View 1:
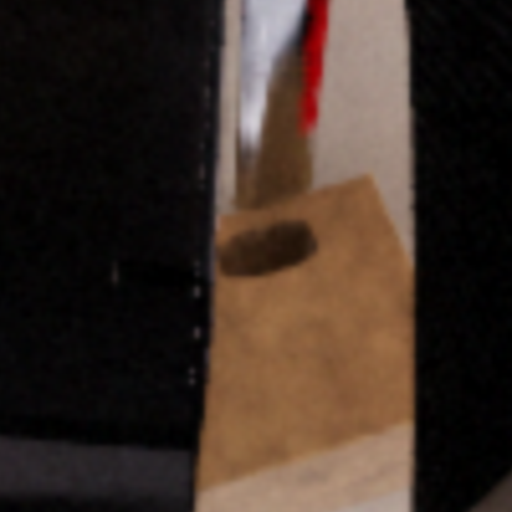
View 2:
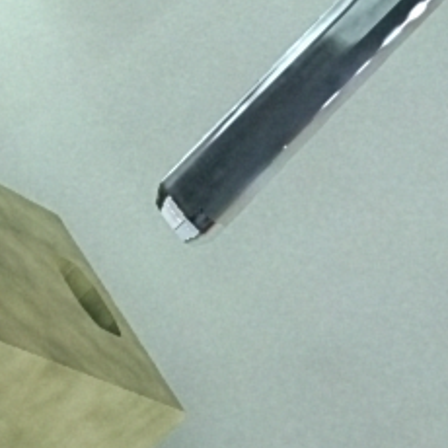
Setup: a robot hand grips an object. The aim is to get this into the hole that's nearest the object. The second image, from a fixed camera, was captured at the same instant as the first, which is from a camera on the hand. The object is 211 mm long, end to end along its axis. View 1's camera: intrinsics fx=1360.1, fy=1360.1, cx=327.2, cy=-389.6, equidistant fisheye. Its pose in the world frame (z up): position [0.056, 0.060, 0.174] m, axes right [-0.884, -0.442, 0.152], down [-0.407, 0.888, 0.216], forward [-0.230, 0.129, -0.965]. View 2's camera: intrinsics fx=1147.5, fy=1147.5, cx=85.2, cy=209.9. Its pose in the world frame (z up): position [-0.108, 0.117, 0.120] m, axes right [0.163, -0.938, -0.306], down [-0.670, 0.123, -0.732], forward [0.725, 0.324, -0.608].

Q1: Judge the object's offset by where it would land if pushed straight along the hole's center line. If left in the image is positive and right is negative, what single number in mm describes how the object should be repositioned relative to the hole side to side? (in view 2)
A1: +1.6 mm
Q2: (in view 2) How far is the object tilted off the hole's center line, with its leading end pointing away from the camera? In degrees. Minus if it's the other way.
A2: 0.6
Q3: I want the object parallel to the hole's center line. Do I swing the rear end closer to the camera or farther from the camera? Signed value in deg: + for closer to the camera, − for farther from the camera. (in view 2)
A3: -0.6
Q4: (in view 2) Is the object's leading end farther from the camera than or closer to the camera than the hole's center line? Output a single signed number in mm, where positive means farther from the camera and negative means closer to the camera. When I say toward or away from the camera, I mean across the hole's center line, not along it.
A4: 0.9
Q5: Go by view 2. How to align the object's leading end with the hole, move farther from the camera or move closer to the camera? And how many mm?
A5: 0.9 mm closer
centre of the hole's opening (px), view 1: [266, 249]
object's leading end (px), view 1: [269, 196]
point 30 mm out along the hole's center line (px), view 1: [272, 152]
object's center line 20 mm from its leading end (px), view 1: [275, 125]
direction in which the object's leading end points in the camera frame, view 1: [-0.07, 0.76, 0.64]
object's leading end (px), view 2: [173, 224]
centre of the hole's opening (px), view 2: [86, 294]
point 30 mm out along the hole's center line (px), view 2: [256, 119]
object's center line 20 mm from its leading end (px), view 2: [289, 105]
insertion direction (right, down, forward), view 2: [-0.67, 0.70, 0.24]
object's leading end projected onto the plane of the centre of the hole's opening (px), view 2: [97, 301]
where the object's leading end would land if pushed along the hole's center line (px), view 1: [267, 237]
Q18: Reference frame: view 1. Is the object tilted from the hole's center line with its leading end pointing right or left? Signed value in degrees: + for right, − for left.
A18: -0.6
